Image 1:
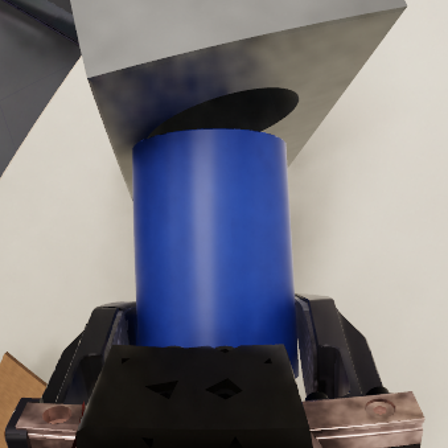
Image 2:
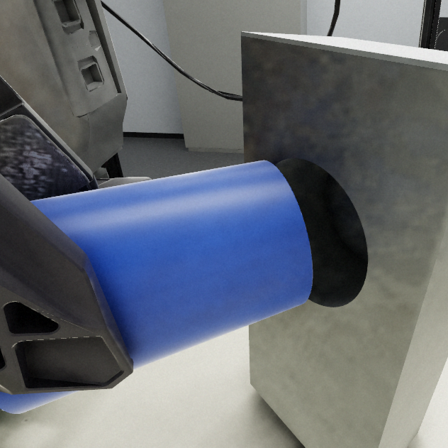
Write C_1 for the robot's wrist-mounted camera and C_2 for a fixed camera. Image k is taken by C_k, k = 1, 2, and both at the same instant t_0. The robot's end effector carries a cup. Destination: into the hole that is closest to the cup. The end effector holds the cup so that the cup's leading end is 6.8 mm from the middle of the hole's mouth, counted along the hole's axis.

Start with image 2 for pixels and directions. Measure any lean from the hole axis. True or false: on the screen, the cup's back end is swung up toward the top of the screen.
True
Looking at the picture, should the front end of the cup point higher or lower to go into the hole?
higher
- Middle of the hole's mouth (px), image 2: (306, 235)
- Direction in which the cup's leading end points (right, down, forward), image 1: [-0.06, -0.98, 0.17]
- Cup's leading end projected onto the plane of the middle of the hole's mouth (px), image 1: (203, 129)
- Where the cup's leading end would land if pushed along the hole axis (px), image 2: (293, 227)
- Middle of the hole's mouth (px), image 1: (223, 124)
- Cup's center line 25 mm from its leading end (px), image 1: (212, 225)
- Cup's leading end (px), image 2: (278, 233)
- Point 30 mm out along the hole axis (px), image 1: (251, 209)
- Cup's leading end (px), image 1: (209, 148)
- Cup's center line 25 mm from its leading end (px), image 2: (203, 254)
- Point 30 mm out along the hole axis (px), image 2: (229, 269)
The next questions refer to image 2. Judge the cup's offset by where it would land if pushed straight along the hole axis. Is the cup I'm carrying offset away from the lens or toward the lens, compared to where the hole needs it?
It's offset away from the lens.
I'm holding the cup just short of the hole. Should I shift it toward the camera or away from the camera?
I should shift it toward the camera.
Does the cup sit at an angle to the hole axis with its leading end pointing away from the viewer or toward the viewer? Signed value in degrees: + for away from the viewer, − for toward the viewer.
-14
